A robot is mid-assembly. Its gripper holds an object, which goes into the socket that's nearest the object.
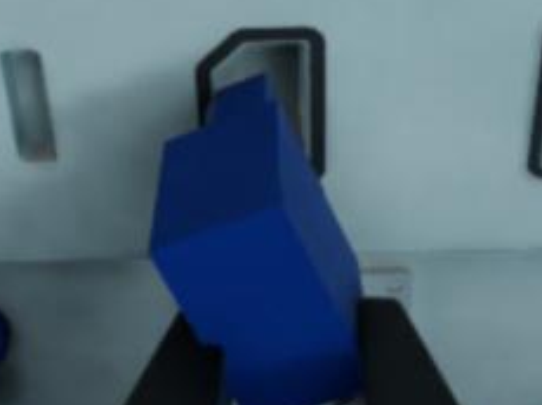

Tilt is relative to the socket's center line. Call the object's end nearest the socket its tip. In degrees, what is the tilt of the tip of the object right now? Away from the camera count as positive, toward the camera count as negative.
+8°
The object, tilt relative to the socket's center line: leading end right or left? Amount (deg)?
0°
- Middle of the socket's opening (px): [261, 111]
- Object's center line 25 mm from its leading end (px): [265, 311]
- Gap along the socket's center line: 5.4 mm
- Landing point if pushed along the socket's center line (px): [261, 112]
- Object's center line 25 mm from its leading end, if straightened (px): [268, 341]
